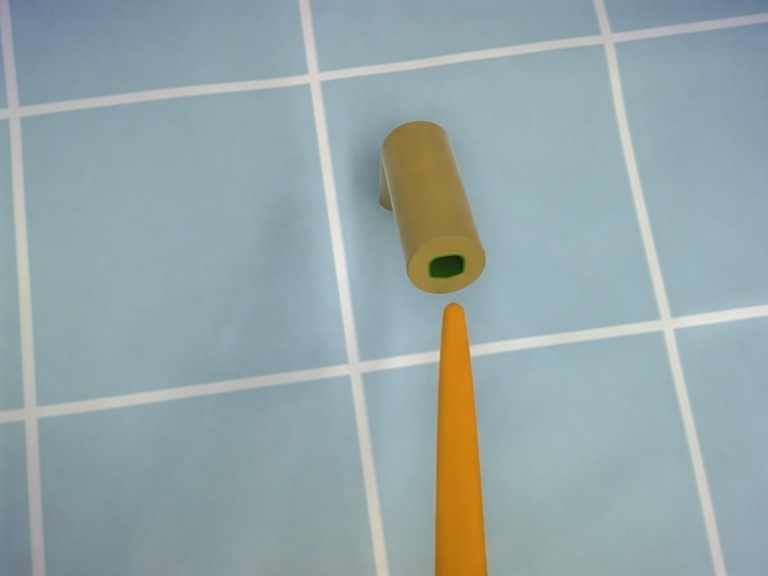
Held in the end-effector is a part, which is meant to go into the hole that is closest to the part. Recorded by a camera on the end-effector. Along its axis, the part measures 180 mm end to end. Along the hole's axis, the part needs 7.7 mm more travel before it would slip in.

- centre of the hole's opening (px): [446, 267]
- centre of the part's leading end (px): [453, 304]
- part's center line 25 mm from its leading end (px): [456, 418]
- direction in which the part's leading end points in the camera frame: [0.03, -0.81, 0.58]
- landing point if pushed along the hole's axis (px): [446, 275]
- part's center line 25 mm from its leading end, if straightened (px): [480, 409]
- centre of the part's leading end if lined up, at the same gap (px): [454, 295]

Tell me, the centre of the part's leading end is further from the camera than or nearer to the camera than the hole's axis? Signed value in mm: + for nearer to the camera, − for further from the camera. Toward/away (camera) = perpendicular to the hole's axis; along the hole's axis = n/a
-2

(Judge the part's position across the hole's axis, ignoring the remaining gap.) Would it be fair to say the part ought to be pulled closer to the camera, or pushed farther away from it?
pulled

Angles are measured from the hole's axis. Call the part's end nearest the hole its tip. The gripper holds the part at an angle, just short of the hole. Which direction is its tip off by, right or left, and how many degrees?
Right, 11 degrees

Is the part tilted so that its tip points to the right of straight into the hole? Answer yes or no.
yes

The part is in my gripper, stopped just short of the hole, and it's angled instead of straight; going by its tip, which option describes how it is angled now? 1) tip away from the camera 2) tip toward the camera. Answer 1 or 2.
2

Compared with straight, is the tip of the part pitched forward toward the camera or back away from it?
The tip is pitched forward toward the camera.
